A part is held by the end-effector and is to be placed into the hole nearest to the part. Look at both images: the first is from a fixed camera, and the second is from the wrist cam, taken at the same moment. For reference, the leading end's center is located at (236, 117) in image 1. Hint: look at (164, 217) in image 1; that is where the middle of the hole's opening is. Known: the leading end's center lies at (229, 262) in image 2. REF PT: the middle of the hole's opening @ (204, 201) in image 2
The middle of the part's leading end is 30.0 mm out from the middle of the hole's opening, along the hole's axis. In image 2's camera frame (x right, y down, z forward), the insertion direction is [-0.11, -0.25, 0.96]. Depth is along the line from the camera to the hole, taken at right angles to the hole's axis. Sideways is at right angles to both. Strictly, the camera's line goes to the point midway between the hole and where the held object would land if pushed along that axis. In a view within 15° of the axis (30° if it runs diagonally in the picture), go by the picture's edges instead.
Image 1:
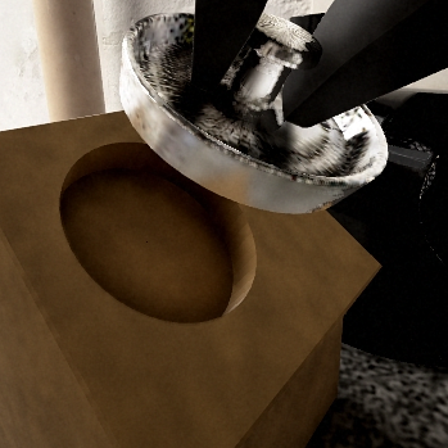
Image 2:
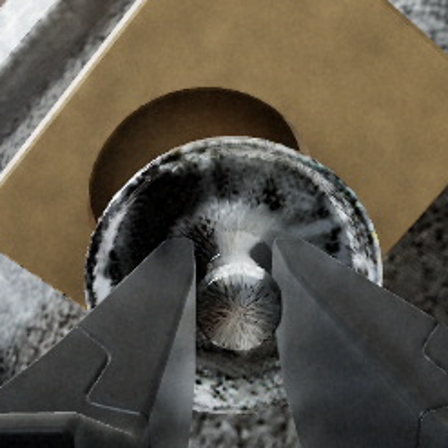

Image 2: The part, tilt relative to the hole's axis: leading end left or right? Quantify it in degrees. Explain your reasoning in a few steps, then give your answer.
Leading end at (229, 262)
10 mm back along its center line: (235, 291)
If it were straight, that would be at (241, 290)
The difference has a component of 5.6 px left
At about 6.82 px/mm, that's 5.6 / 6.82 = 0.8 mm
Its back end leans asin(0.8 / 10) = 5° that way, so its leading end points right
Final answer: 5 deg right
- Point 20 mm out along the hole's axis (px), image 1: (207, 155)
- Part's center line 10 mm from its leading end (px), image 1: (264, 69)
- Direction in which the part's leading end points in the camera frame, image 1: [-0.31, 0.71, 0.63]
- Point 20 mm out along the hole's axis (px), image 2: (218, 238)
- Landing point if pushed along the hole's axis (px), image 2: (205, 202)
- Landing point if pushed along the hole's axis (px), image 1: (165, 218)
